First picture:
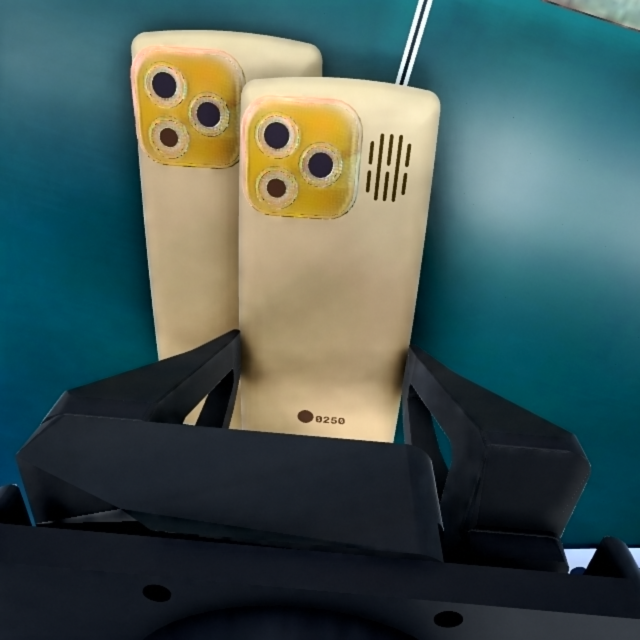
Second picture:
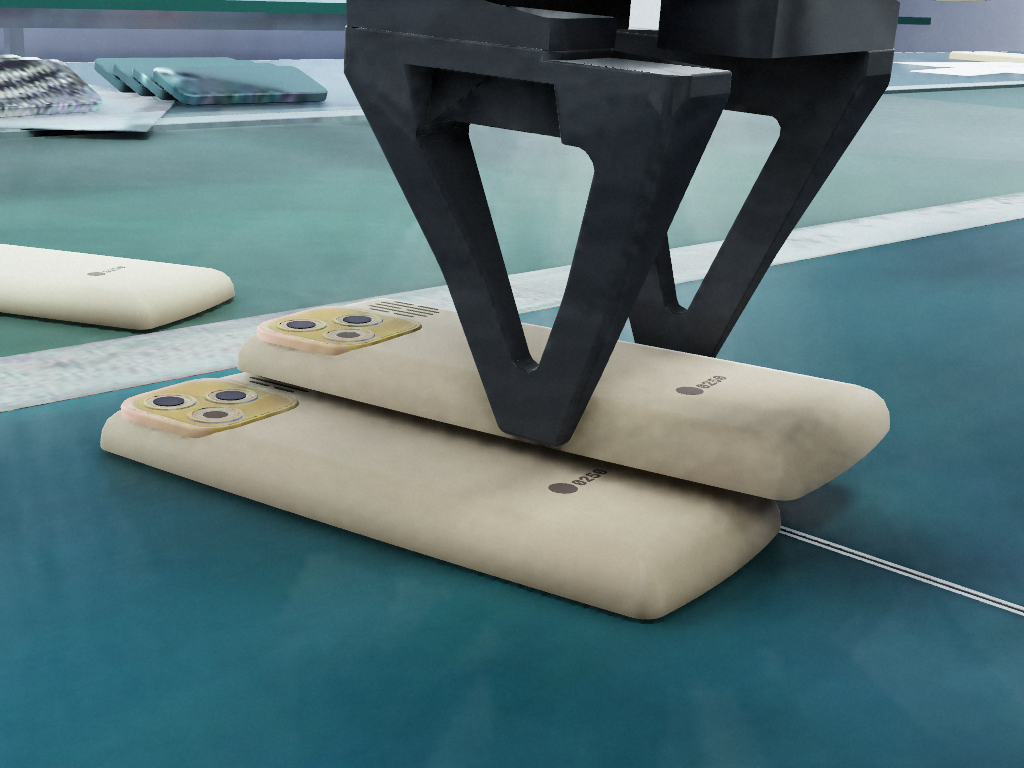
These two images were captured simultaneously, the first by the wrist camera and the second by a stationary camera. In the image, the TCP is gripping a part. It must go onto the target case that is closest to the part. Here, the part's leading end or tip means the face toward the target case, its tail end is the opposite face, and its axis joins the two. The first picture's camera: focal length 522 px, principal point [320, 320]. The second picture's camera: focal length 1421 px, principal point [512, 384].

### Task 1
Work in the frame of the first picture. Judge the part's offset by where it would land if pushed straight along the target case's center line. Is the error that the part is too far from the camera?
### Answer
Yes

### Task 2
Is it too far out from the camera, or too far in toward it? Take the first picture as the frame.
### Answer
Too far out from the camera, 2.4 mm.

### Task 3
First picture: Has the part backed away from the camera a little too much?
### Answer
Yes

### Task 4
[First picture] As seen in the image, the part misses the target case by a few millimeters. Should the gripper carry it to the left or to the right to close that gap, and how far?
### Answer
To the left, 33.6 mm

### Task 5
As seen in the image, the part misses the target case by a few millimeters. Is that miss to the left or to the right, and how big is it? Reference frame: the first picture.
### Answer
To the right, 33.6 mm
